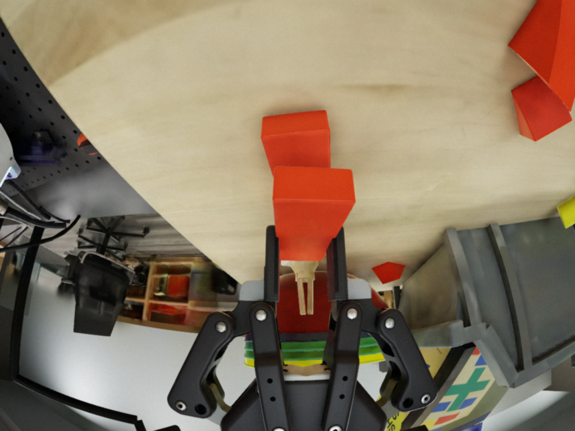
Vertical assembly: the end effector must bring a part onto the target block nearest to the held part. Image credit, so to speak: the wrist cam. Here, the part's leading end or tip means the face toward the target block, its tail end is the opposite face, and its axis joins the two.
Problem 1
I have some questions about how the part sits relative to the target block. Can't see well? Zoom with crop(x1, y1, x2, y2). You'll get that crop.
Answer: crop(210, 90, 420, 300)
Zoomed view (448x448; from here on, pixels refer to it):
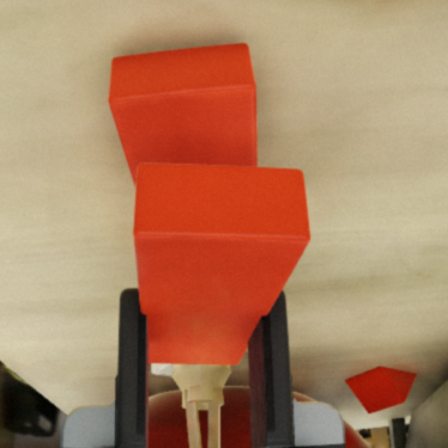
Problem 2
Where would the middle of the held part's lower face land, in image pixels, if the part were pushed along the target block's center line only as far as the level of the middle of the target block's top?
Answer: (200,220)
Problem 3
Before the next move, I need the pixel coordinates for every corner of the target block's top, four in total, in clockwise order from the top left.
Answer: (104,100), (259,84), (258,291), (167,297)
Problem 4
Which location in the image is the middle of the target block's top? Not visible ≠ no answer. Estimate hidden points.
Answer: (201,219)
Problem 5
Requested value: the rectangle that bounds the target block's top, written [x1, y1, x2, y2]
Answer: [104, 84, 259, 297]
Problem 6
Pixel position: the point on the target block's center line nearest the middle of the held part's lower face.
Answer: (203,264)
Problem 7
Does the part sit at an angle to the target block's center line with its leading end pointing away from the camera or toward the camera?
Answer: Toward
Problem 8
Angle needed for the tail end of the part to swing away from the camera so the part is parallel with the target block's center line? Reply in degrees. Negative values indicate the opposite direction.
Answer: -5
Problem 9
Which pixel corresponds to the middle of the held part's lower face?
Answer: (203,265)
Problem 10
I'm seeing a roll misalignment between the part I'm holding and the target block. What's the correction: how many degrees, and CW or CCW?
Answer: 9° CCW
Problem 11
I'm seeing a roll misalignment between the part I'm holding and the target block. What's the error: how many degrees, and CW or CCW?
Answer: 9° CW
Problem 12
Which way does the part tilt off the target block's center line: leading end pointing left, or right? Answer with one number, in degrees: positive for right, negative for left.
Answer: +2
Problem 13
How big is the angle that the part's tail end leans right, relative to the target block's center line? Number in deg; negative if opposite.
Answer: -2
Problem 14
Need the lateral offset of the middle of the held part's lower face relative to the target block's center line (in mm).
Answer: 0.5 mm
